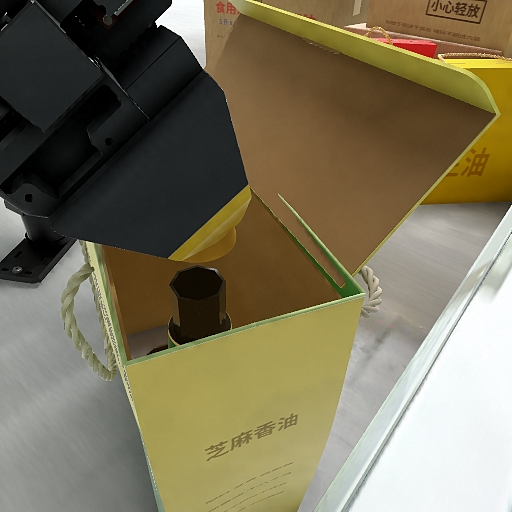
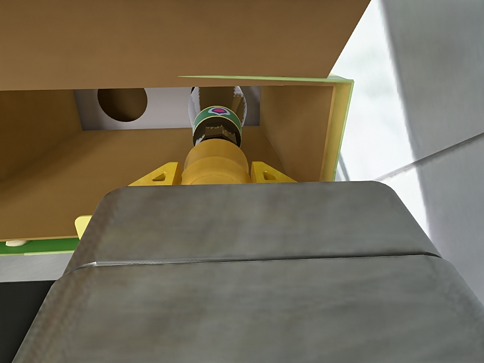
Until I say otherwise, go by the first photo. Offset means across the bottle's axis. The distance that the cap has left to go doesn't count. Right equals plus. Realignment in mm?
-2.0 mm
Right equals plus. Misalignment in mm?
2.0 mm
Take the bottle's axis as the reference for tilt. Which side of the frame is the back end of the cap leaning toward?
Left
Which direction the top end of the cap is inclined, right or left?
It is inclined to the left.
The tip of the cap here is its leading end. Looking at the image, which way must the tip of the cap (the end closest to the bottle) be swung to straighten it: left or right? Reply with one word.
left
